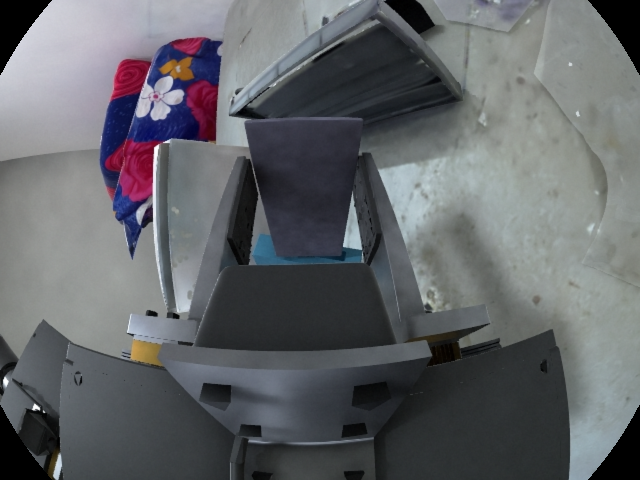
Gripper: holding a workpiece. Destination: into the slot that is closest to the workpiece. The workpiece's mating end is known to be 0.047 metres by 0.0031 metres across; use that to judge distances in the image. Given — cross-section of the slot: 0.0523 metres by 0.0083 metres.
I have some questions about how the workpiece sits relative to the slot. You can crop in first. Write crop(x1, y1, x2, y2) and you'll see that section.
crop(200, 80, 410, 290)
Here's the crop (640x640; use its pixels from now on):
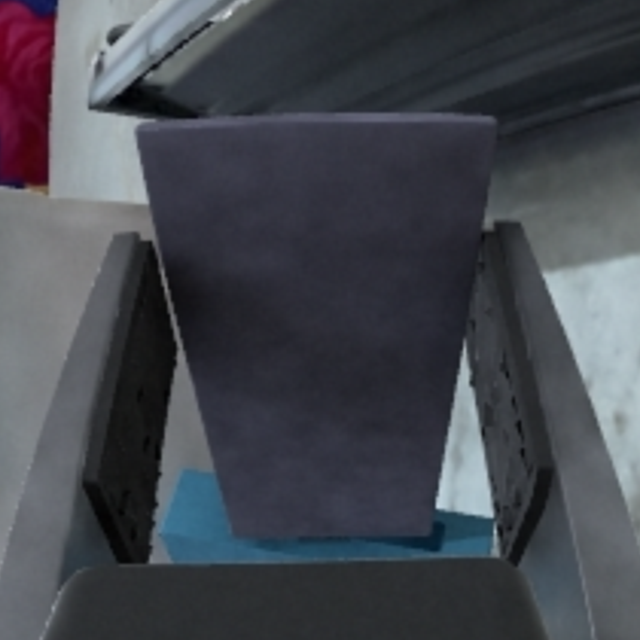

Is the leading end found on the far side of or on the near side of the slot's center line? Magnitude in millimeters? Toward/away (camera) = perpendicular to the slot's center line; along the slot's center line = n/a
near side, 5.2 mm

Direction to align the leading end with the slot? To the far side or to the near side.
far side

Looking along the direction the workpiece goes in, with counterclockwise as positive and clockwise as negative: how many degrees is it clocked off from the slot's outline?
11.7°

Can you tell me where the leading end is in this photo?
(331, 534)

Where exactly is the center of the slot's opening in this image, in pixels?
(337, 521)

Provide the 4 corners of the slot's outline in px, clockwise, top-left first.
(238, 489), (446, 523), (442, 553), (230, 518)

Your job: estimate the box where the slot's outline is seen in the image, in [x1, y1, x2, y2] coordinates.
[230, 489, 446, 553]

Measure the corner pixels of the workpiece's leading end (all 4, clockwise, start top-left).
(233, 530), (429, 527), (430, 537), (233, 540)

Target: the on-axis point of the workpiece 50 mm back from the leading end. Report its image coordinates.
(325, 398)

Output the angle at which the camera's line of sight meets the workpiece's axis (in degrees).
29.1°

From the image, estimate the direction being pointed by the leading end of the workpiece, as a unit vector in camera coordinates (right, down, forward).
[-0.02, 0.54, 0.84]

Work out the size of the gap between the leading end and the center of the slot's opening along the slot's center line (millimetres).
3.1 mm

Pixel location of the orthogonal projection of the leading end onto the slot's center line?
(337, 514)

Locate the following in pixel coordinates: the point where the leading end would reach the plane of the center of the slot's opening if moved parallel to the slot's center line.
(331, 540)

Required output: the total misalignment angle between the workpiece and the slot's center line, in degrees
0.3°
